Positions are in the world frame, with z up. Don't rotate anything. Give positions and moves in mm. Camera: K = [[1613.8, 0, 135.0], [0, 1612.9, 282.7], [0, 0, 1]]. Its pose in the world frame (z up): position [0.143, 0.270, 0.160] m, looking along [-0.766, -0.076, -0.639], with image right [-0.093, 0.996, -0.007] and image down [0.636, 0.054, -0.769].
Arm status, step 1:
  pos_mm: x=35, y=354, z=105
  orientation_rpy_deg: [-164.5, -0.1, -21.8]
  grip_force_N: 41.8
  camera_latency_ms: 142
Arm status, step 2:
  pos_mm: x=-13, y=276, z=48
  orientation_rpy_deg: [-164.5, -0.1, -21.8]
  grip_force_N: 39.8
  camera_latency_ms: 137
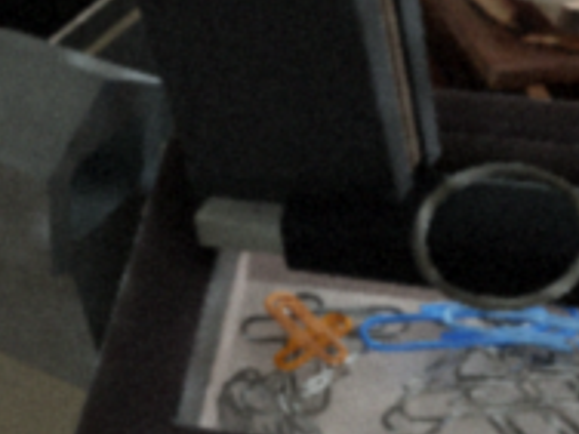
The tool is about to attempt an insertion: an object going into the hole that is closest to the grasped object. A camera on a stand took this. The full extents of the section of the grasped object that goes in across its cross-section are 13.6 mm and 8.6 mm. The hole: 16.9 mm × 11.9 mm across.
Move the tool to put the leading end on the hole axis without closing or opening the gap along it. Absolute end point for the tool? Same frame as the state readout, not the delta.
x=-15, y=277, z=44
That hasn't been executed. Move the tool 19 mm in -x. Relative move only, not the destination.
x=-19, y=0, z=0
